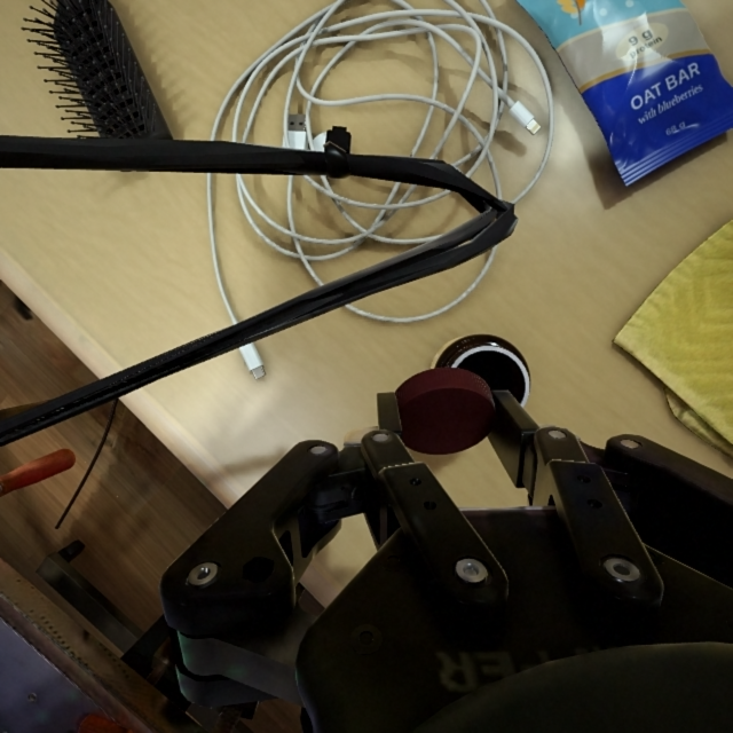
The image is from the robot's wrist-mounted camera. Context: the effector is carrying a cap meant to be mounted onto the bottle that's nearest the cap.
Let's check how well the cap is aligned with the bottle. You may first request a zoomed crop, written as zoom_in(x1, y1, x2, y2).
zoom_in(270, 300, 550, 580)
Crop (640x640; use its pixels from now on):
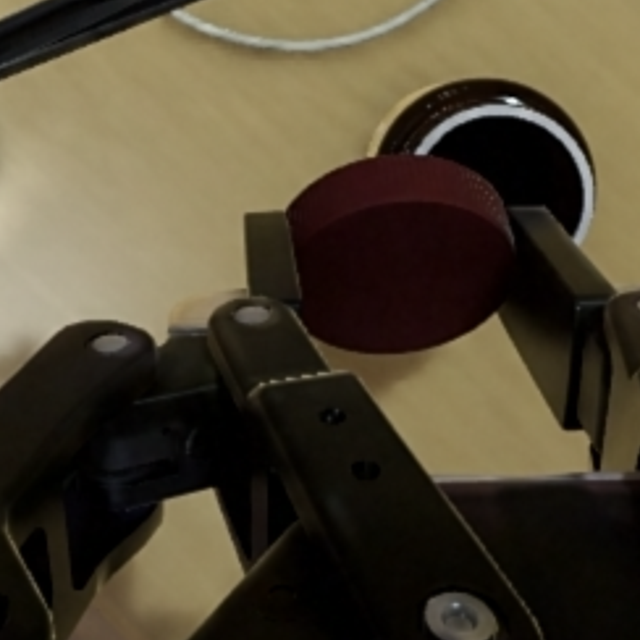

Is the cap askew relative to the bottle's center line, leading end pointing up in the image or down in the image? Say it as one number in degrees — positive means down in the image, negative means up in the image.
-38

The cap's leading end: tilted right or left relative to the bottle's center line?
left

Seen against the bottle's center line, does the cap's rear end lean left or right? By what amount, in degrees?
right, 7°

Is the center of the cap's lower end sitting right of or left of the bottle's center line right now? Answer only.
left

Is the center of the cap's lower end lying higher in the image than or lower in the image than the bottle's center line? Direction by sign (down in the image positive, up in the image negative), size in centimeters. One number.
0.63

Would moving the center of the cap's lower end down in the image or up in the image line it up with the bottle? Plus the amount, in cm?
up, 0.63 cm
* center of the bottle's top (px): (497, 198)
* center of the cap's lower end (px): (389, 239)
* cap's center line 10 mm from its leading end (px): (397, 281)
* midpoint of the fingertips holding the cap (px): (388, 257)
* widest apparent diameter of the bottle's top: 191 px
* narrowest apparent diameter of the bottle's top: 184 px
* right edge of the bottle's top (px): (595, 199)
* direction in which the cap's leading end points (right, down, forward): [-0.01, -0.66, 0.75]

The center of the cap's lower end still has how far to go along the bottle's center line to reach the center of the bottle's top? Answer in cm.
Hard to tell when looking along the axis: roughly 0.90 to 2.90 cm. A look from the side would help.
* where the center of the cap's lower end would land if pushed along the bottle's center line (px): (386, 229)
